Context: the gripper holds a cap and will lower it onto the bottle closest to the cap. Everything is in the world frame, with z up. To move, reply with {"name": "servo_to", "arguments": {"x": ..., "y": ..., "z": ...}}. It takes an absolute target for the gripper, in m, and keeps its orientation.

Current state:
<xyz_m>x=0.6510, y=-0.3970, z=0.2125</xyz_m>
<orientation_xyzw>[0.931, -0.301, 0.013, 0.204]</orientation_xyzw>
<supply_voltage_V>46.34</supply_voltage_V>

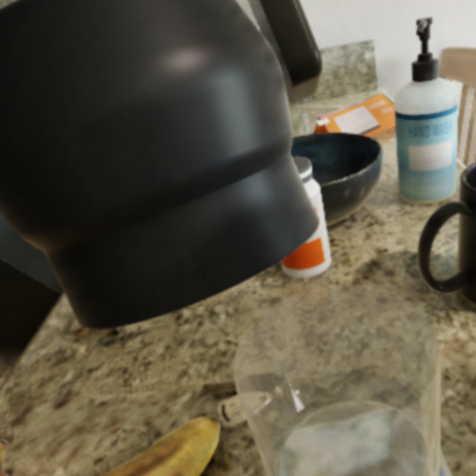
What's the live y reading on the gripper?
-0.3970 m
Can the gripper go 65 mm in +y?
{"name": "servo_to", "arguments": {"x": 0.6510, "y": -0.3320, "z": 0.2125}}
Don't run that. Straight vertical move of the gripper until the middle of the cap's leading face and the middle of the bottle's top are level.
{"name": "servo_to", "arguments": {"x": 0.6510, "y": -0.3970, "z": 0.1901}}
